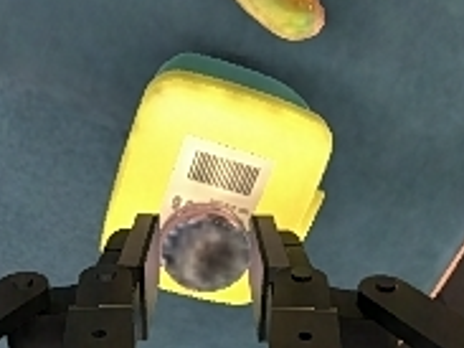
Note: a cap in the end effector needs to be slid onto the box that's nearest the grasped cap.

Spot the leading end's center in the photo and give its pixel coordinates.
(204, 242)
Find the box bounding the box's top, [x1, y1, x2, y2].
[109, 97, 323, 301]
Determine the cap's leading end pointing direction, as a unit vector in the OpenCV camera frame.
[0.03, -0.30, 0.95]
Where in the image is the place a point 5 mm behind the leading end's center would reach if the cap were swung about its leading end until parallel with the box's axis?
(204, 251)
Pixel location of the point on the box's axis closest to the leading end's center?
(211, 258)
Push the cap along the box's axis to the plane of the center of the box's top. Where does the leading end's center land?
(204, 196)
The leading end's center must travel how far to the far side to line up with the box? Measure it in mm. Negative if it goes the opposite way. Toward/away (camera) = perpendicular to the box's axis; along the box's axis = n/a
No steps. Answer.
6
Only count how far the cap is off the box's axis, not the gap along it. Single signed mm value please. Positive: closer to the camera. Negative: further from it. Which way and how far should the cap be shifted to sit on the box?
-6
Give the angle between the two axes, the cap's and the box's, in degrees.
4.8
